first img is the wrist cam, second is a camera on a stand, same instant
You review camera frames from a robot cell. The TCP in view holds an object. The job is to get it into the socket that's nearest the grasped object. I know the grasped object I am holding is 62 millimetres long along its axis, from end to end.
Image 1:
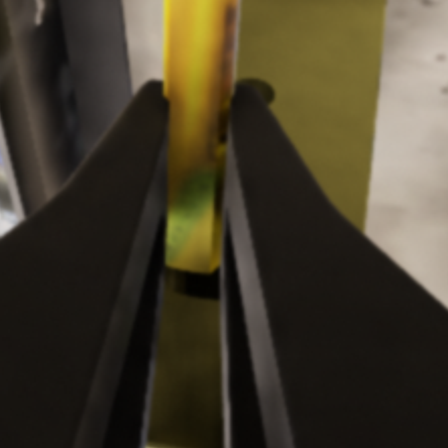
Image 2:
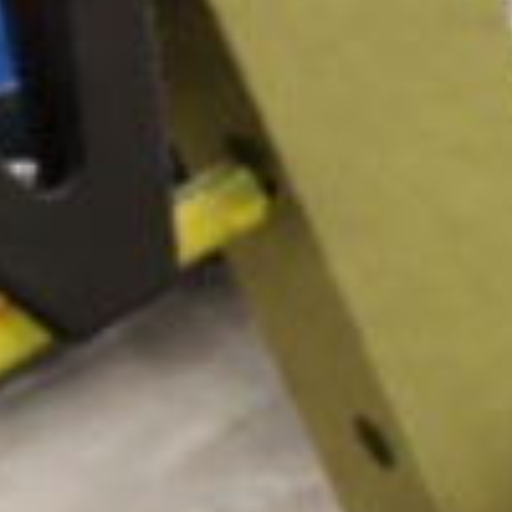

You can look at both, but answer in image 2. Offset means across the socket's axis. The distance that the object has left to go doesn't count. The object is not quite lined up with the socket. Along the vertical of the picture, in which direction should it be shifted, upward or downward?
Upward
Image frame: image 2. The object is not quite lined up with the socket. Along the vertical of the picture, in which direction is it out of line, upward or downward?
Downward
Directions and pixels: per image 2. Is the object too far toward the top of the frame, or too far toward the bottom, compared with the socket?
Too far toward the bottom
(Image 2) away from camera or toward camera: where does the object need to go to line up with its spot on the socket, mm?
away from camera, 1.4 mm
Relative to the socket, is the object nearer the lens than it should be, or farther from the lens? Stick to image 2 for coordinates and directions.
Nearer
